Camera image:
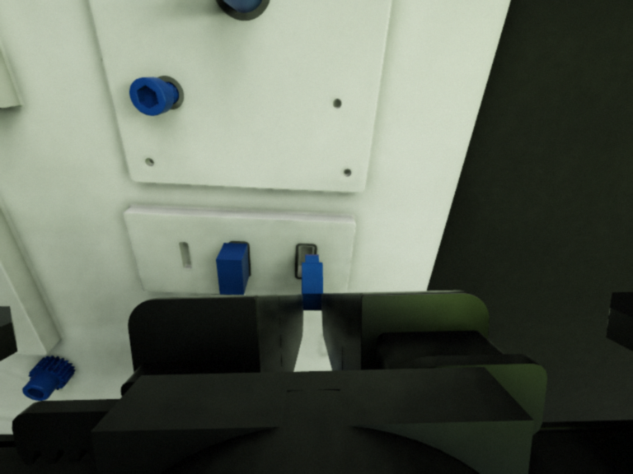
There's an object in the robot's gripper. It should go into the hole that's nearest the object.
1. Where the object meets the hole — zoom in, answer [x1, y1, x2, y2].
[260, 190, 380, 310]
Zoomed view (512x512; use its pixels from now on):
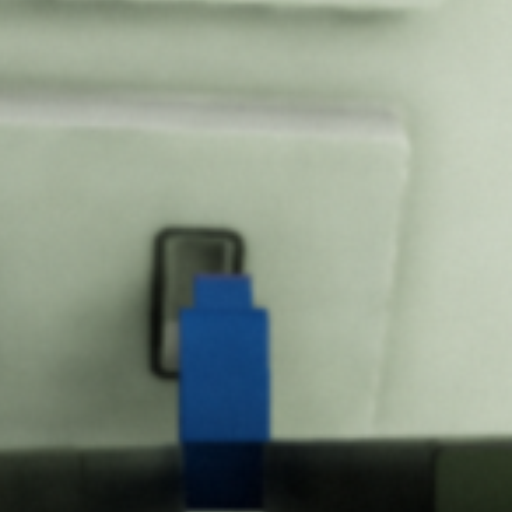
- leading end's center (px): (220,338)
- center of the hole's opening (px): (195,307)
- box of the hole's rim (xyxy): [163, 239, 229, 370]
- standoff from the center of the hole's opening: 9.6 mm
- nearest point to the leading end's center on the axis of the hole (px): (195,350)
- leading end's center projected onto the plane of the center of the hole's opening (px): (220,295)
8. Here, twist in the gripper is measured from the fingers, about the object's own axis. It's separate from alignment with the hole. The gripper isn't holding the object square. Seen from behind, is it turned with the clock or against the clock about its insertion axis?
It's turned with the clock.
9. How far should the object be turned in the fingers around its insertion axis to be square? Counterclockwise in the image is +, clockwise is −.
3°
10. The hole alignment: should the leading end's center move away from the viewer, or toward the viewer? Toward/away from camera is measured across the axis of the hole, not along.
away
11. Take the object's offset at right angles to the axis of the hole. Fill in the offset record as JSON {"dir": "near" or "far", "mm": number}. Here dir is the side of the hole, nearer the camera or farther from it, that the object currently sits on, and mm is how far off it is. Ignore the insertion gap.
{"dir": "near", "mm": 1.8}
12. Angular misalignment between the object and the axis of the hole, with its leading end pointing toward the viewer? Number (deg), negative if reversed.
-1
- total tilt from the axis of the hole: 1 degree
